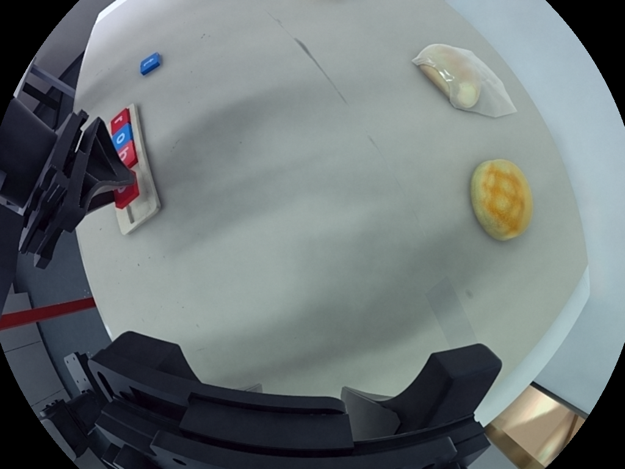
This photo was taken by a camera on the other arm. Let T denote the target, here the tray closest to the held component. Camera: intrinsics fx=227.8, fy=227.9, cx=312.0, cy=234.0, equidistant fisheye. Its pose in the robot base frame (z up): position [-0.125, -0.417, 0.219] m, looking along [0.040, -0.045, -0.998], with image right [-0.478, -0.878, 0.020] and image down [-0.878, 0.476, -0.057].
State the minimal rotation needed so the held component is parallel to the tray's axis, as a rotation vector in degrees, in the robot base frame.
[1, -4, 0]
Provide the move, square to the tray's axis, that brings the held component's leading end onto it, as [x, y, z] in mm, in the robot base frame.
[4.8, 1.8, 0.0]
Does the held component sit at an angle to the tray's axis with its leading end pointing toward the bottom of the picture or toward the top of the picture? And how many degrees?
Down, 2.7°
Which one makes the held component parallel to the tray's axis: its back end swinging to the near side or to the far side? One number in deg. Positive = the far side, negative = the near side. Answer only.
-3.5
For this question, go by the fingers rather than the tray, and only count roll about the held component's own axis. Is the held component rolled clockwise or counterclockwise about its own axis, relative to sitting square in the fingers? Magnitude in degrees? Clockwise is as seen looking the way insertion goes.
Clockwise, 0.6°
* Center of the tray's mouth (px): (133, 190)
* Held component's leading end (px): (128, 190)
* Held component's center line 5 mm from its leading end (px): (125, 189)
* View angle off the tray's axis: 46.2°
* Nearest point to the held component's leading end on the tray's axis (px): (126, 187)
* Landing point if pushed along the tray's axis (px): (135, 192)
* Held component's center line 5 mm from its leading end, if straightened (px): (125, 189)
